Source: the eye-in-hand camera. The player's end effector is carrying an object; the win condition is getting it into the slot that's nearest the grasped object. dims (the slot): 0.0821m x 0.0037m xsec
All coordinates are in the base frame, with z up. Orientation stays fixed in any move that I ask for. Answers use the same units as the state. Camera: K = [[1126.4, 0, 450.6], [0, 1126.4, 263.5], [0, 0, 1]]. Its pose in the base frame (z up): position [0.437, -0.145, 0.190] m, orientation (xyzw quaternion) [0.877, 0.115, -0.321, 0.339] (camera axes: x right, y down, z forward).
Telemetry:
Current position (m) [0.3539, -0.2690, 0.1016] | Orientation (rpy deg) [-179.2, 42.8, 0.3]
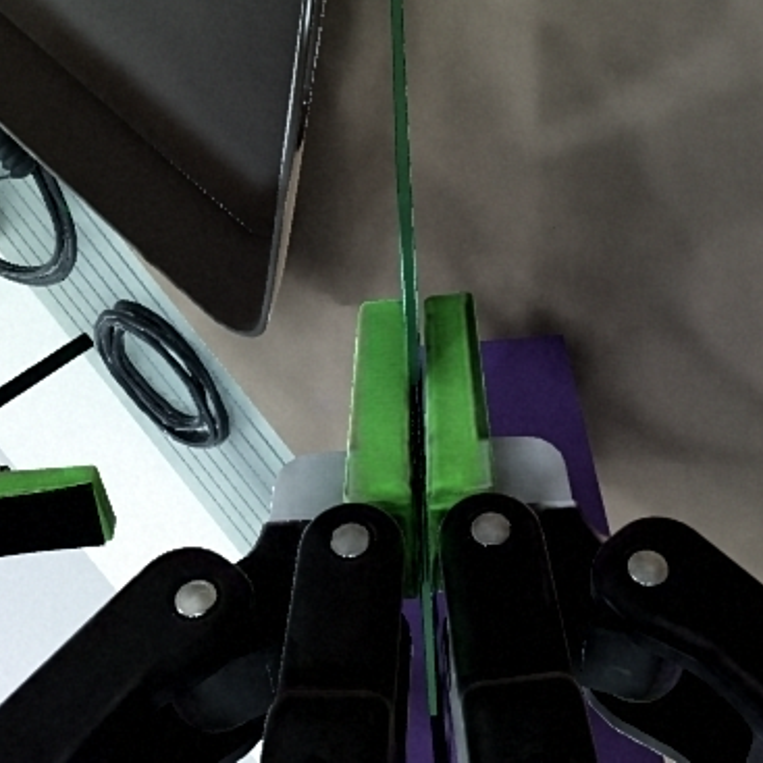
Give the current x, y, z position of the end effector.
[0.3539, -0.2690, 0.1016]
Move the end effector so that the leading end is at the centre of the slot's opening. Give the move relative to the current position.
[-0.0026, -0.0253, -0.0026]
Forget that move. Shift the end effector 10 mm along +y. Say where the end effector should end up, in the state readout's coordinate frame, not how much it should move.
[0.3539, -0.2590, 0.1016]
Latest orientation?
[-179.2, 42.8, 0.3]
